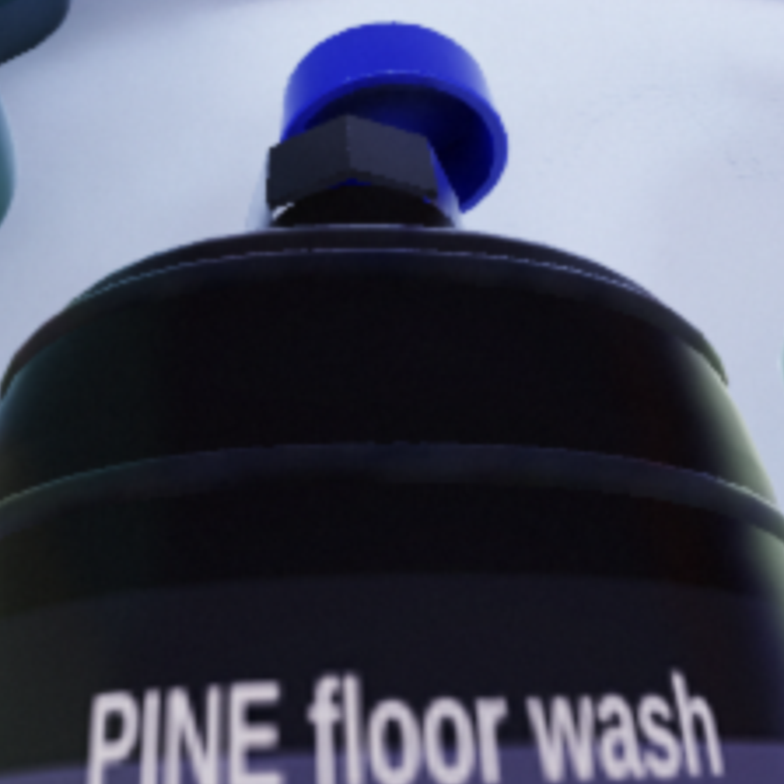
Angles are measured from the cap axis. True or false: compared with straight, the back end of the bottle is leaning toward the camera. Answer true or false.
true
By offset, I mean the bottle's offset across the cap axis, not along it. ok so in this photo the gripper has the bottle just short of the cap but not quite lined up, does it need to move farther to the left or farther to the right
farther to the right
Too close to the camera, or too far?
Too close.
